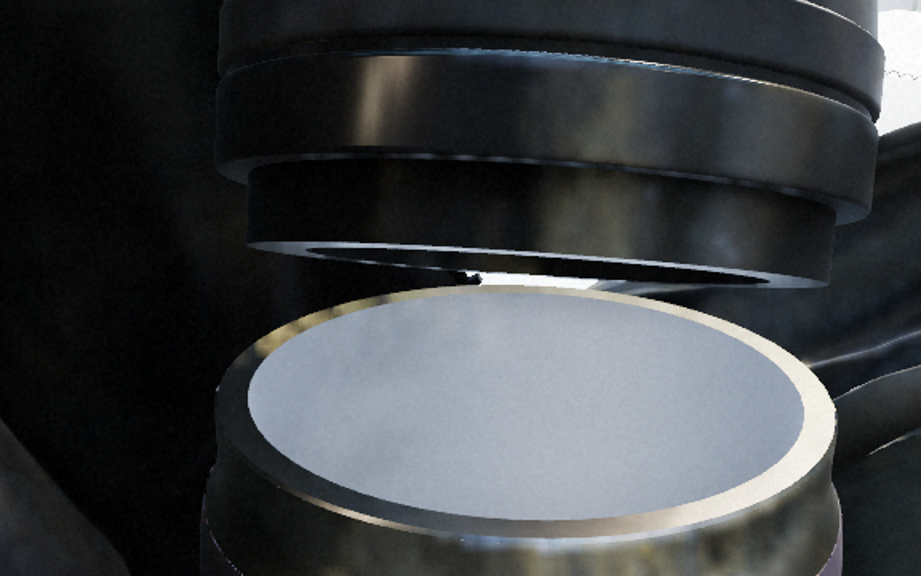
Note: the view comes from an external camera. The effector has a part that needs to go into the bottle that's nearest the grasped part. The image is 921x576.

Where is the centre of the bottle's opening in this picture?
(527, 384)
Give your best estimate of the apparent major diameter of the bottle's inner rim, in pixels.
556 px
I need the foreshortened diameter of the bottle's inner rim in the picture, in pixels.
227 px
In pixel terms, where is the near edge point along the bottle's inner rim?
(521, 522)
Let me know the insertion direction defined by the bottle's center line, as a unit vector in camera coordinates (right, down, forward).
[-0.04, 0.87, 0.49]
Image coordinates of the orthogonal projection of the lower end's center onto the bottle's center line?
(532, 267)
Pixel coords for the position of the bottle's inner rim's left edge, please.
(252, 374)
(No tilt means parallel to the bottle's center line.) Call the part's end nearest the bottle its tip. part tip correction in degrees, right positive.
2
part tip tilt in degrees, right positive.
-2
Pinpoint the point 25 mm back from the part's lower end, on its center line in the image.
(552, 53)
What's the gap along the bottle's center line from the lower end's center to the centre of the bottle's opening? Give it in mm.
15 mm
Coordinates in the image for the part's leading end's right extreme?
(821, 286)
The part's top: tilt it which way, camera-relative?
Toward the camera.
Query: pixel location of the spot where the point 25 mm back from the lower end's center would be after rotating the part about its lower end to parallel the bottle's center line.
(546, 51)
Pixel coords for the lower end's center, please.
(538, 267)
